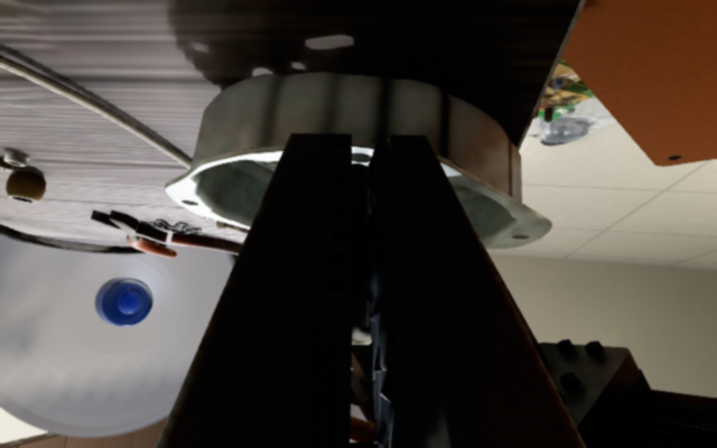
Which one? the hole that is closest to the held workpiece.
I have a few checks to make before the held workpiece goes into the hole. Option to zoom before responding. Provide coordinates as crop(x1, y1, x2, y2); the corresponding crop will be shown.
crop(190, 130, 430, 370)
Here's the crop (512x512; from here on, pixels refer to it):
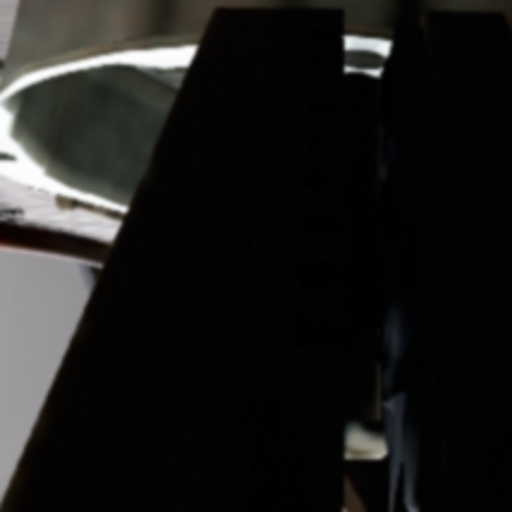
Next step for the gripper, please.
Swing the held workpiece's tail end 5° left, pivoting on its leading end. Shift the held workpiece 3.3 mm to the far side. Then push it straight in.
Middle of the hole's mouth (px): [362, 59]
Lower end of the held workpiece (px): [355, 77]
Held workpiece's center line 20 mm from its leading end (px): [353, 322]
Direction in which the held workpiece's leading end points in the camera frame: [0.01, -0.97, 0.23]
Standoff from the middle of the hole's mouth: 2.9 mm
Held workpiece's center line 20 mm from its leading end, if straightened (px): [329, 320]
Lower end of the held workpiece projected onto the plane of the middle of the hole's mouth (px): [358, 44]
